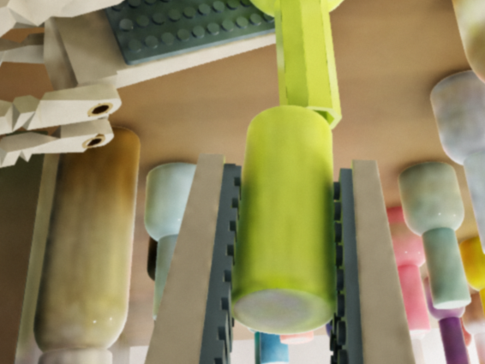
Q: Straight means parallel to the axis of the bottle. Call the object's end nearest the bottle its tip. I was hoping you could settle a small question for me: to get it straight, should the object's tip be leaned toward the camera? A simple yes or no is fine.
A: Yes

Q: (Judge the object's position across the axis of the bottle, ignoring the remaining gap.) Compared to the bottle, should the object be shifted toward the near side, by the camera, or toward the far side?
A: Toward the far side, 7.0 mm.

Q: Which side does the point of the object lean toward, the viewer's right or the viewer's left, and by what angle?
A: The viewer's right, 5°

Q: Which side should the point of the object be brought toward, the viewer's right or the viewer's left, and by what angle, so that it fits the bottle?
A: The viewer's left, 5°

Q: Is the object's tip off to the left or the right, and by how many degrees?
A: The right, 5°

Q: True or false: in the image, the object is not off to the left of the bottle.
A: False

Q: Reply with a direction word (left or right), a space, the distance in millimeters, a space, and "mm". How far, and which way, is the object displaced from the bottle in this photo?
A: left 4.6 mm
